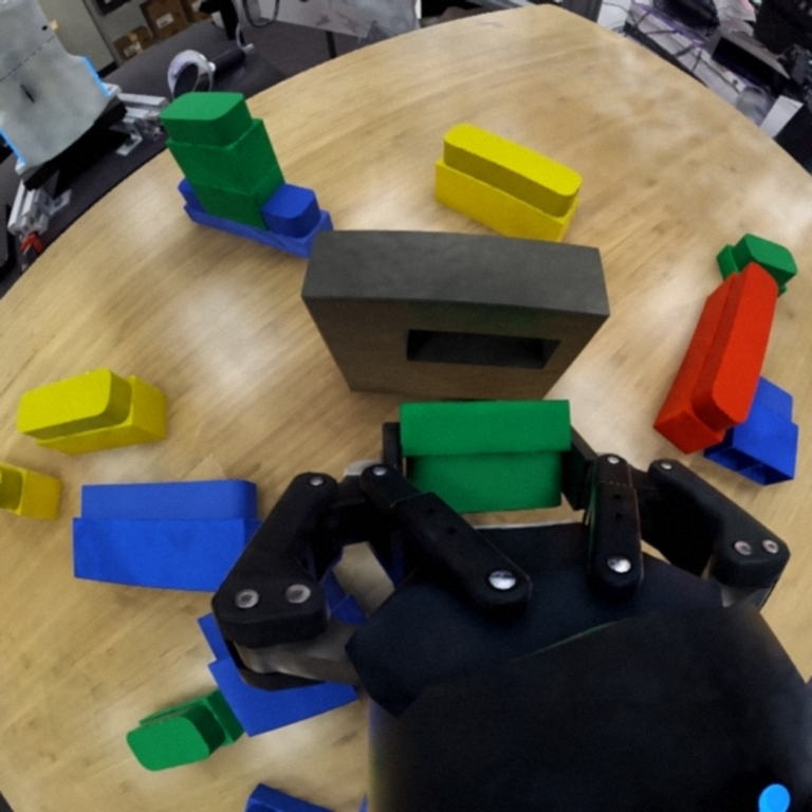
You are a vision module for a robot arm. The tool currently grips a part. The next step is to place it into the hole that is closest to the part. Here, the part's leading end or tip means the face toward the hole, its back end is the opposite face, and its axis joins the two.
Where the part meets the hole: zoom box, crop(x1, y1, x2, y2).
crop(300, 220, 640, 560)
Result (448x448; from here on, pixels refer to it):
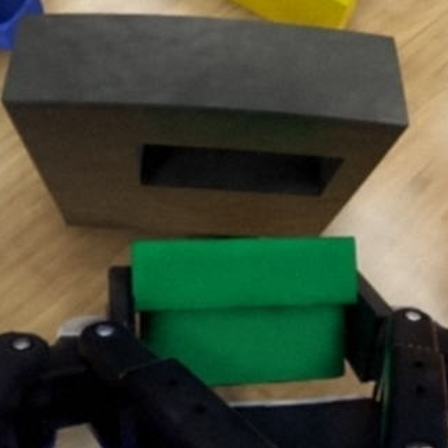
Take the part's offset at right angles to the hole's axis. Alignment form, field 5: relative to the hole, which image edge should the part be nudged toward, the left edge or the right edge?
Left edge
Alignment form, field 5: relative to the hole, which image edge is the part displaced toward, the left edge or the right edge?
Right edge
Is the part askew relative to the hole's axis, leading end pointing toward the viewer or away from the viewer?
toward
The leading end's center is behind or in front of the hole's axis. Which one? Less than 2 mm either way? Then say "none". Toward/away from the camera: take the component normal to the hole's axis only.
in front
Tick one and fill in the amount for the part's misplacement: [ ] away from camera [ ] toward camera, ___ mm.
Toward camera, 5.2 mm
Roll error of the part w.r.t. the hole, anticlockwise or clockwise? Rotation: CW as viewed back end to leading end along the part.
clockwise
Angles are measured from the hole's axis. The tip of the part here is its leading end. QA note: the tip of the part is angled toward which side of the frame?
Left
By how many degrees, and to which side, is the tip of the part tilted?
4° to the left
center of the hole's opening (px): [236, 172]
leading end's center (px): [238, 245]
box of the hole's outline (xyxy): [135, 143, 345, 197]
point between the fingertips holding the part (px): [231, 288]
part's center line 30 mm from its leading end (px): [241, 347]
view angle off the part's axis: 83 deg
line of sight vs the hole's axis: 65 deg
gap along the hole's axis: 26.5 mm
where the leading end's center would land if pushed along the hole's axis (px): [239, 165]
